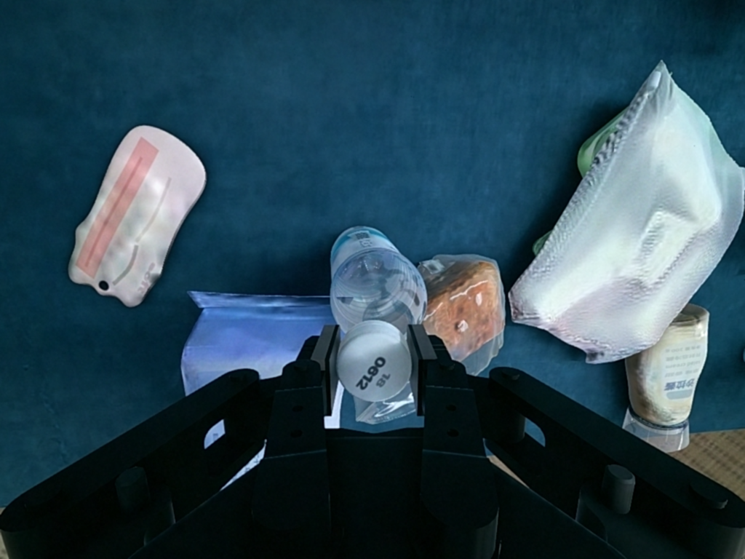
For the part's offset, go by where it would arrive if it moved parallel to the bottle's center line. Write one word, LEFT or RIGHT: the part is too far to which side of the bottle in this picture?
LEFT
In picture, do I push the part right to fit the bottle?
Yes
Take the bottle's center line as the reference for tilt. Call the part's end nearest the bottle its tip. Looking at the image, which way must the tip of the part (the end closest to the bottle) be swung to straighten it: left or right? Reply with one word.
left
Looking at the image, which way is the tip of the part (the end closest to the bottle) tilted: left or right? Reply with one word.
right
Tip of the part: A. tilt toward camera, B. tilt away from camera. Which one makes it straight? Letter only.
A
